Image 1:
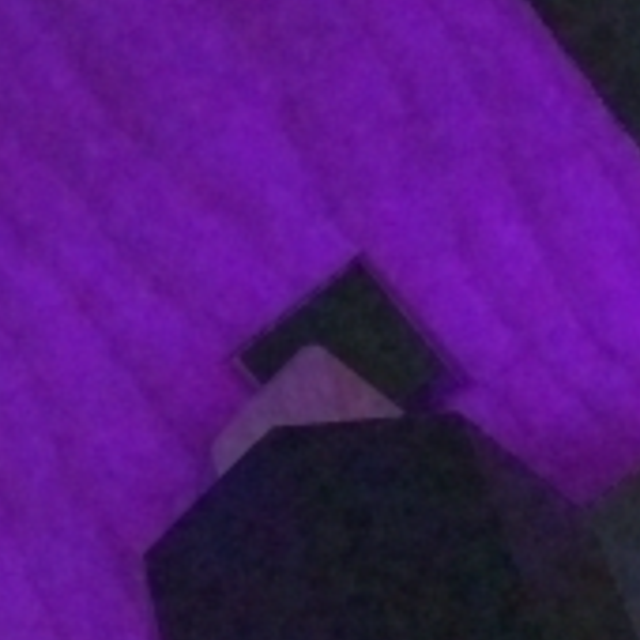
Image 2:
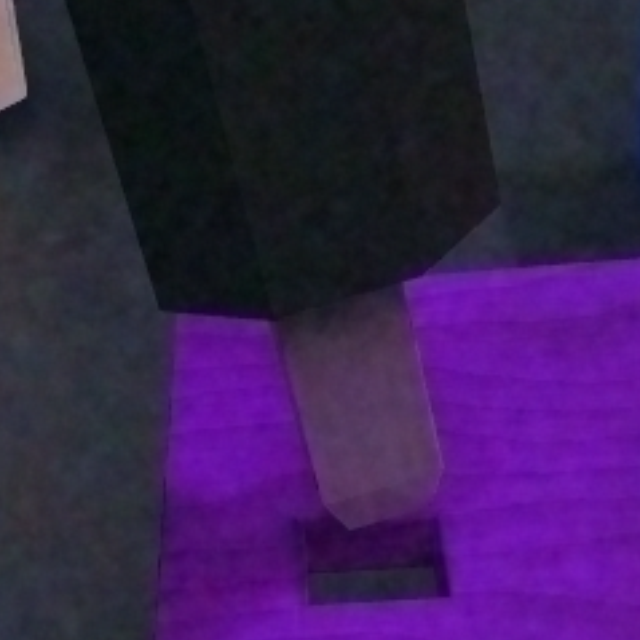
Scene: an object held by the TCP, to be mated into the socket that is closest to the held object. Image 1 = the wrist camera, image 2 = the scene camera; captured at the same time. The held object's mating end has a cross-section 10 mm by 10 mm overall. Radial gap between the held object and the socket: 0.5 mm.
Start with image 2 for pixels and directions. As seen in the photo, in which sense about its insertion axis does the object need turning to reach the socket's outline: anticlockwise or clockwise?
clockwise
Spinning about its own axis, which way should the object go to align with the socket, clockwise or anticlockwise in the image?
It should go clockwise.
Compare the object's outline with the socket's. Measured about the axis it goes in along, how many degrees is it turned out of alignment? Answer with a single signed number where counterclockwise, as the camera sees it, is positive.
+9 degrees
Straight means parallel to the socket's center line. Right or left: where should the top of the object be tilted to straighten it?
right
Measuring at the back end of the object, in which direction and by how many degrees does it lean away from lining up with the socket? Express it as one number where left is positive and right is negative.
+10°
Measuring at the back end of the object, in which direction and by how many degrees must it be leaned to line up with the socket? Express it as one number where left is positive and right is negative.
-10°
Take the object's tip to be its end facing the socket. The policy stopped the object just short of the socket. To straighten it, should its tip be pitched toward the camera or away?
Its tip should be pitched away from the camera.
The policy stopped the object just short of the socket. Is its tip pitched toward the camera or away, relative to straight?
Its tip is pitched toward the camera.
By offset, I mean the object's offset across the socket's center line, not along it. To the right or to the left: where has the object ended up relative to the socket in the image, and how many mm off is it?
To the right, 1 mm
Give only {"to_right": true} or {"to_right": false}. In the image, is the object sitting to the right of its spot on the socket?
{"to_right": true}
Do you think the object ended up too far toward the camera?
No
